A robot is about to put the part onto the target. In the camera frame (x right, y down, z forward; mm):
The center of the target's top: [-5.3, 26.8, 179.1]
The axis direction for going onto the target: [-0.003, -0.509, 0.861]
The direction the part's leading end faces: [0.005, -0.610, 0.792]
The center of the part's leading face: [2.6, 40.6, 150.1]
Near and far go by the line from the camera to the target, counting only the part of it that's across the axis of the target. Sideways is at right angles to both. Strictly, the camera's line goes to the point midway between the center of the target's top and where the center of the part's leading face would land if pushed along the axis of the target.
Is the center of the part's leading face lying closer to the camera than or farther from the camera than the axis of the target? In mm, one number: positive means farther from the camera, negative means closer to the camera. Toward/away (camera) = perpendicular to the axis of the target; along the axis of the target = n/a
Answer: -3.0
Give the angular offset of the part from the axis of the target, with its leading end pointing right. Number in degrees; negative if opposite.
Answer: 0
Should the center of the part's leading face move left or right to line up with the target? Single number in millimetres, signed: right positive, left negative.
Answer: -7.8
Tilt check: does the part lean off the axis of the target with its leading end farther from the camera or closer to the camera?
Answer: Closer
